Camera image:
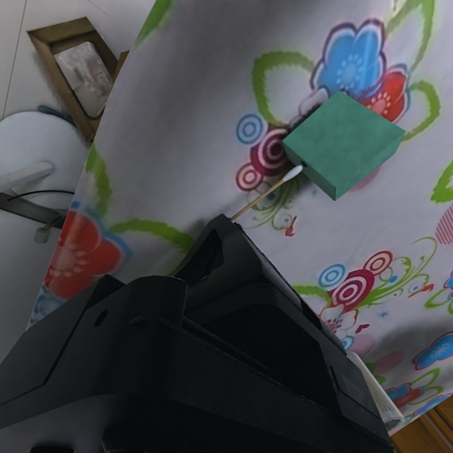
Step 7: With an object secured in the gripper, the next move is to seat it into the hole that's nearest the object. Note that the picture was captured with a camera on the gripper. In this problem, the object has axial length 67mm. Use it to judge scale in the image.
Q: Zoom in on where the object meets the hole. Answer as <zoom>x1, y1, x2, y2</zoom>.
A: <zoom>230, 150, 330, 250</zoom>
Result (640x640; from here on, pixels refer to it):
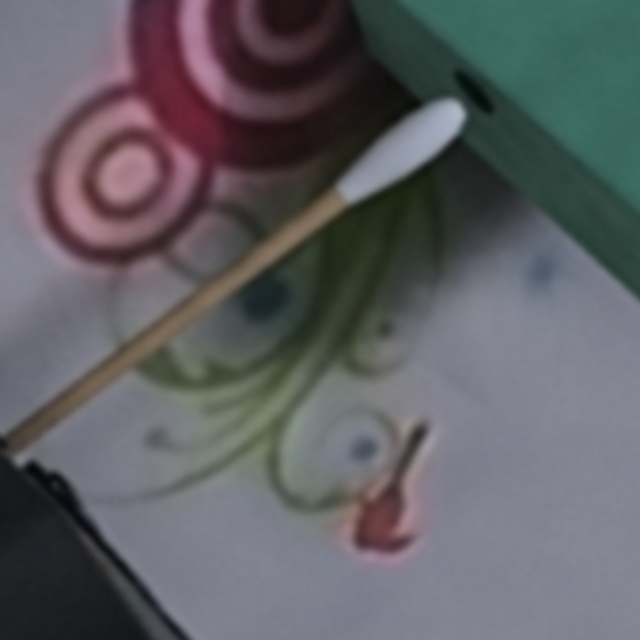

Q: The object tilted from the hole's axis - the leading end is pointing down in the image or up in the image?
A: down

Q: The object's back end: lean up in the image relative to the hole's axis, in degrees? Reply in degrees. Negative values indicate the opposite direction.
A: 3

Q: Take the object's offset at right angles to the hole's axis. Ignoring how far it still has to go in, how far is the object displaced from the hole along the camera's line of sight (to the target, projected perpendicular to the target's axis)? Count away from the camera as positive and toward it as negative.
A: -5.6 mm

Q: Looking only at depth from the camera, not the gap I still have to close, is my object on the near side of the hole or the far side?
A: It's on the near side.

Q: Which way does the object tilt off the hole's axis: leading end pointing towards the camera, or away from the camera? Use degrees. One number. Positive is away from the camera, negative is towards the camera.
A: -4

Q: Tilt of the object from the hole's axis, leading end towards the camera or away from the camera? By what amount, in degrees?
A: towards, 4 degrees

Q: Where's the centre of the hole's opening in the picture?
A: (473, 91)

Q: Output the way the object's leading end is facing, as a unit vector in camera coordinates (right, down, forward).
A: [0.78, -0.58, -0.24]

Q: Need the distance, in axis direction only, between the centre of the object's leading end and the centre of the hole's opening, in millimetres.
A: 2.8 mm

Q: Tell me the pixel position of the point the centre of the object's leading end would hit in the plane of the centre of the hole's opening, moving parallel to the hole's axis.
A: (489, 81)
